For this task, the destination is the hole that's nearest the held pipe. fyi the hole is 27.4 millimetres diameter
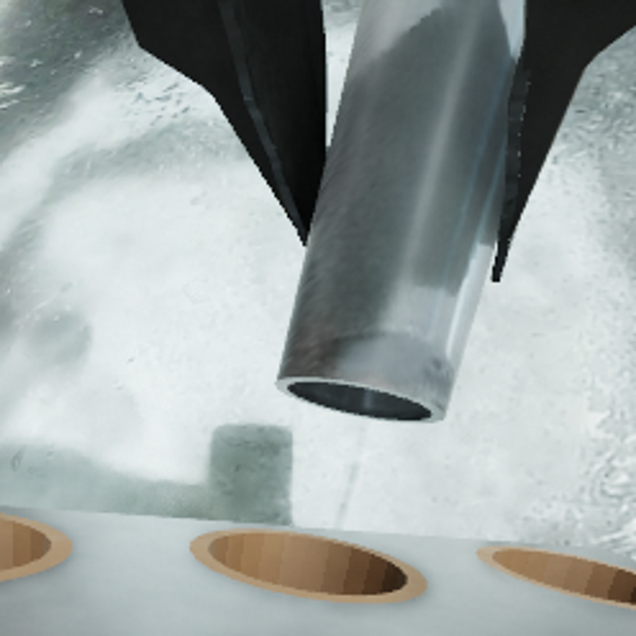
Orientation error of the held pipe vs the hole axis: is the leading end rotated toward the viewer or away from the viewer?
toward

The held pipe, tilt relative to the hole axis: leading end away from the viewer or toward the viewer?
toward

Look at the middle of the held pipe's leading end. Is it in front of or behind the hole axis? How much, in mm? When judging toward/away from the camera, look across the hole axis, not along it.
behind, 13 mm

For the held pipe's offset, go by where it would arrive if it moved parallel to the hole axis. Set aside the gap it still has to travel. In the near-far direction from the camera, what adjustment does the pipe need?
Move it nearer the camera.

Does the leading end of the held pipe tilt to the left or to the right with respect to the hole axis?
left

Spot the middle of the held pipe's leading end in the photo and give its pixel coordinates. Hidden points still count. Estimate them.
x=358, y=402

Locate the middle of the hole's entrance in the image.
x=306, y=559

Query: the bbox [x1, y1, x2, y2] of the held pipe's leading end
[274, 377, 446, 424]

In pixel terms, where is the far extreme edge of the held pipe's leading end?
x=353, y=416

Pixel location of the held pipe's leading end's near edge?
x=364, y=384

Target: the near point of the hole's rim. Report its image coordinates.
x=298, y=589

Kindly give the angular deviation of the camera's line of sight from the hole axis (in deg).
74.9°

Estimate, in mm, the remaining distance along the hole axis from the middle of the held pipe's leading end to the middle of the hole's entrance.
21 mm

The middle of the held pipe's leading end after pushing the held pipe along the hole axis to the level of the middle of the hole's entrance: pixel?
x=329, y=541
